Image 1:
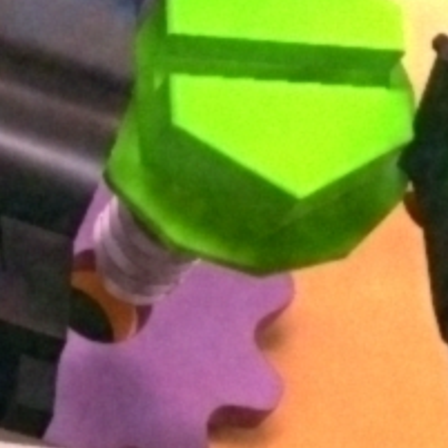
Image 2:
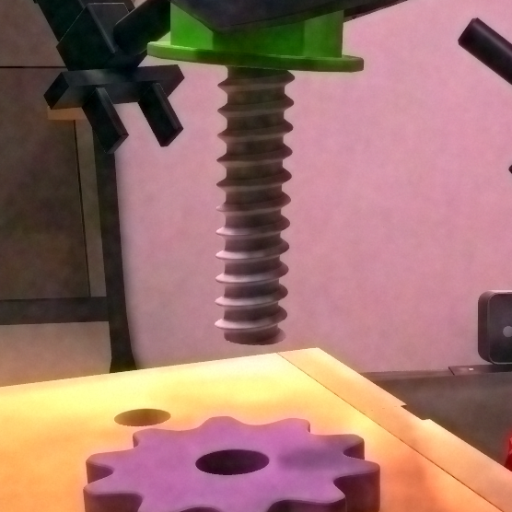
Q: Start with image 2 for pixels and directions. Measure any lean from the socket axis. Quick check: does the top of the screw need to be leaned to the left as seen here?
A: Yes.
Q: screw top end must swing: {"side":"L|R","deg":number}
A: {"side":"L","deg":4}
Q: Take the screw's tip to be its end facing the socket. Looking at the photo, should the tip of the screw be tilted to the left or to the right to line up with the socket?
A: To the right.
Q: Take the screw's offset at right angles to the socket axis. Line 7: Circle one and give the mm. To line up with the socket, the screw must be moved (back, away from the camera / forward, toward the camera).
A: Back, away from the camera, 1.8 mm
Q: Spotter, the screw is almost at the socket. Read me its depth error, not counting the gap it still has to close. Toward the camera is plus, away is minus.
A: +1.8 mm
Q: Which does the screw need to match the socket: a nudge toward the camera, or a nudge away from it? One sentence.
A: It needs a nudge away from the camera.
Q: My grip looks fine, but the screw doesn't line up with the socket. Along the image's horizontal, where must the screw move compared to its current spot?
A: To the left of it.
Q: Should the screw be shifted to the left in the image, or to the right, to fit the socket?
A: It should be shifted to the left.
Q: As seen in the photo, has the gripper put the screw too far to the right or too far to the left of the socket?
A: It has put it too far to the right.
